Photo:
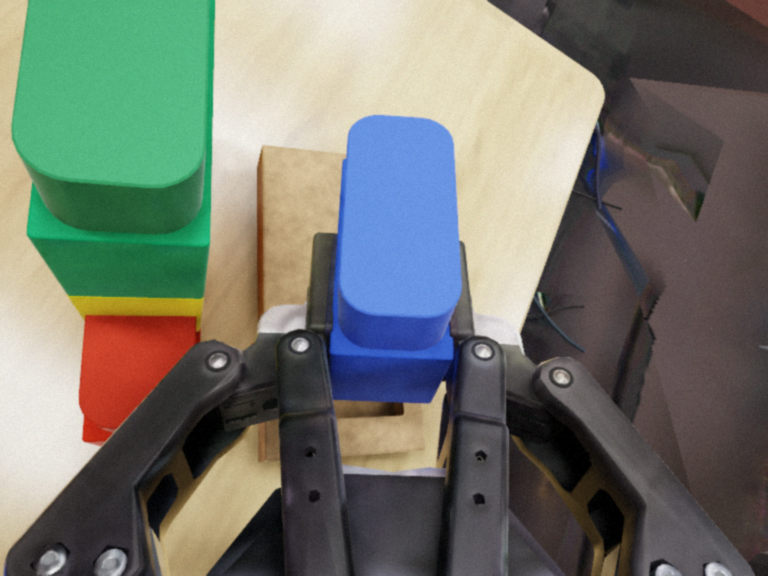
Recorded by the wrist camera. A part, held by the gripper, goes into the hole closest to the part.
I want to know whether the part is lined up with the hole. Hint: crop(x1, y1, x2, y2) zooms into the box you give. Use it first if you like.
crop(190, 80, 550, 440)
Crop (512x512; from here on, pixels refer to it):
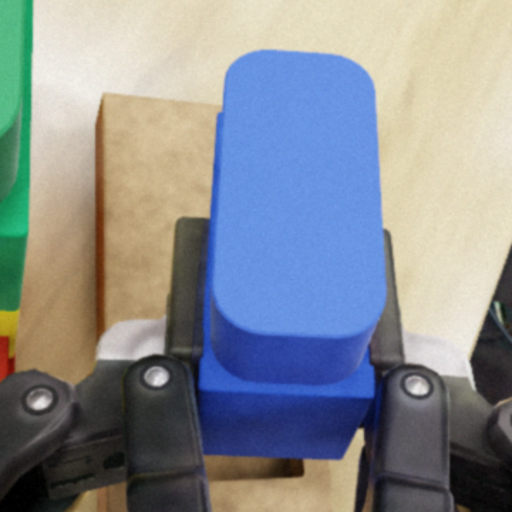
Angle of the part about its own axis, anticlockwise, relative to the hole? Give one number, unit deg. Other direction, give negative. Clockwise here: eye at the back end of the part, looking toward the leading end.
-7
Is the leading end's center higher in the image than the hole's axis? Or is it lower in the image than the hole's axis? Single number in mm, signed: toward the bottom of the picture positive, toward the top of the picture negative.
0
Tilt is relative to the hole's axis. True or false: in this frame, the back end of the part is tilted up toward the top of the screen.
True
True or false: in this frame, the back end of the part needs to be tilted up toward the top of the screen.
False
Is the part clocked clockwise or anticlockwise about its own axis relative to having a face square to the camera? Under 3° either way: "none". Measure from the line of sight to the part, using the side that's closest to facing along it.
anticlockwise
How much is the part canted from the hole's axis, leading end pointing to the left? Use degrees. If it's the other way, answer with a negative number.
-14
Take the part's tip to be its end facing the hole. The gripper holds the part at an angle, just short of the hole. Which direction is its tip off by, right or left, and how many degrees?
Right, 14 degrees
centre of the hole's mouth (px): x=237, y=356
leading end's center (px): x=274, y=326
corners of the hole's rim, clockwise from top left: x=173, y=239, x=286, y=245, x=304, y=477, x=181, y=482
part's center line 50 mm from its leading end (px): x=295, y=205
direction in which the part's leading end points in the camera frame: [-0.08, 0.47, 0.88]
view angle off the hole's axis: 21°
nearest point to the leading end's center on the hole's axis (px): x=272, y=328
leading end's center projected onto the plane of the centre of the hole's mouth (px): x=239, y=355
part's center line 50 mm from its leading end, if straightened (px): x=363, y=254
